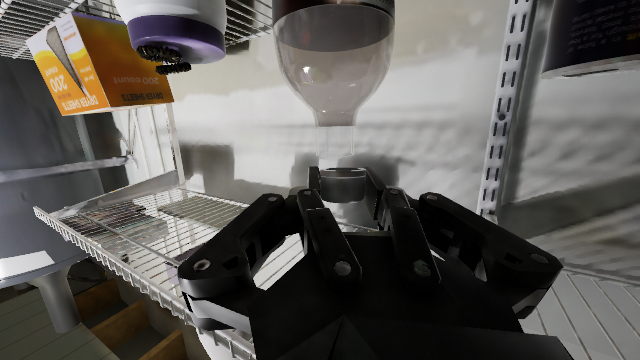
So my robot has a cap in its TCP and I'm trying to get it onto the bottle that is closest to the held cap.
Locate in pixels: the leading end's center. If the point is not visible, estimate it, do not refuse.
[342, 169]

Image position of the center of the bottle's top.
[335, 154]

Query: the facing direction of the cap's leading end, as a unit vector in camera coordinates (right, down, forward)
[-0.01, -0.99, -0.12]

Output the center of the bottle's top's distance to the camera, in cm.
15.4 cm

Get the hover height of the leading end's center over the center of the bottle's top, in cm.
0.99 cm

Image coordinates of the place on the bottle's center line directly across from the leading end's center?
[335, 168]

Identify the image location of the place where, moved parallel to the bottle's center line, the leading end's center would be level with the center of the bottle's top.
[342, 154]

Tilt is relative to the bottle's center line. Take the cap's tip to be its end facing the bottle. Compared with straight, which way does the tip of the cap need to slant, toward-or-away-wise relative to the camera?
Toward the camera

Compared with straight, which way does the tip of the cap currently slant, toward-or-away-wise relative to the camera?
Away from the camera

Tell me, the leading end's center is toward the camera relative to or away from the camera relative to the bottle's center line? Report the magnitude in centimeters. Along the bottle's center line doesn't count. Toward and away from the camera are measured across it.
Hard to tell from this view: probably between 1.50 cm toward and 0.50 cm away. I'd look again from closer, or from another side.

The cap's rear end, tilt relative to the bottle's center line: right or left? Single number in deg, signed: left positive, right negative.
0
